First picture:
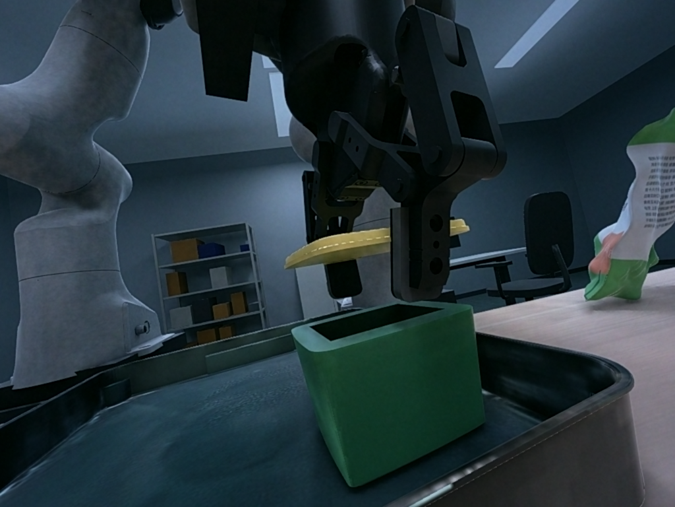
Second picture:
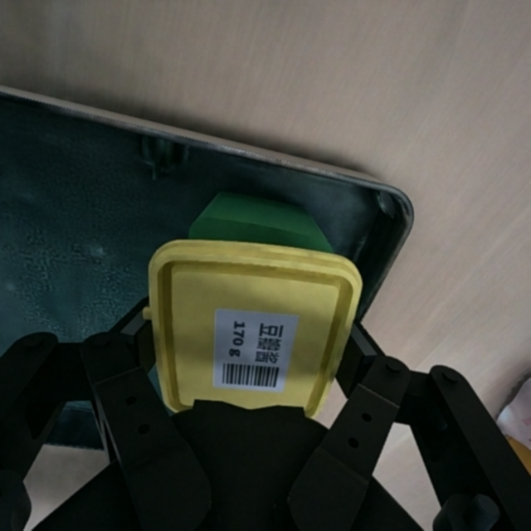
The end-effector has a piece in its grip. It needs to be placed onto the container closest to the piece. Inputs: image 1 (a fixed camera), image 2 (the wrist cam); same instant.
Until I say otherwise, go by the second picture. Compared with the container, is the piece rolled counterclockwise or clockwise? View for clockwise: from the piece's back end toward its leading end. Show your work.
Across its leading end, its midline runs from (147, 333) to (341, 349)
Matched to the container, that would run from (147, 323) to (337, 358)
So it's rolled about 8° counterclockwise
Answer: Counterclockwise
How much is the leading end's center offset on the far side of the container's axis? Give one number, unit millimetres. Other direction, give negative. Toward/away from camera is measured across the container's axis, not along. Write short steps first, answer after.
The second picture: leading end at (246, 341), container at (249, 301)
The first picture: leading end at (369, 253), container at (372, 318)
Let g be the gap along the axis, d the offset away from the second picture's camera, and s the offset to the right in the second picture
s ≈ -0.5 mm
In the second picture it looks 16.0 mm out along the axis: 0.62 g + 0.79 d = 16.0
In the first picture it looks 34.8 mm out along the axis: 0.98 g - 0.1 d - 0.17 s = 34.8
Solving: g = 34.7 mm, d = -7.0 mm
Answer: -7.0
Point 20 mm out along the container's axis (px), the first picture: (365, 281)
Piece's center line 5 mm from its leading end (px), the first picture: (368, 244)
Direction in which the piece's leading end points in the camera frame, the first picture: [0.19, 0.98, -0.08]
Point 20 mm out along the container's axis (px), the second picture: (248, 328)
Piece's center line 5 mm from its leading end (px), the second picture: (245, 350)
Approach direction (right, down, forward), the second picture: [0.00, -0.52, 0.85]
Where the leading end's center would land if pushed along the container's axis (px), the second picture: (249, 290)
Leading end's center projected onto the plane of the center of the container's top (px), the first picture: (382, 315)
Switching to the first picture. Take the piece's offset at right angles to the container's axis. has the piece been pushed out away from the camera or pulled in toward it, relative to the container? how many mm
pushed out away from the camera, 4.1 mm
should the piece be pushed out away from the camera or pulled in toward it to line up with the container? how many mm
pulled in toward the camera, 4.1 mm
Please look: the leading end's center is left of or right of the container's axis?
Right
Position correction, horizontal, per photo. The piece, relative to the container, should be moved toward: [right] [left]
Left
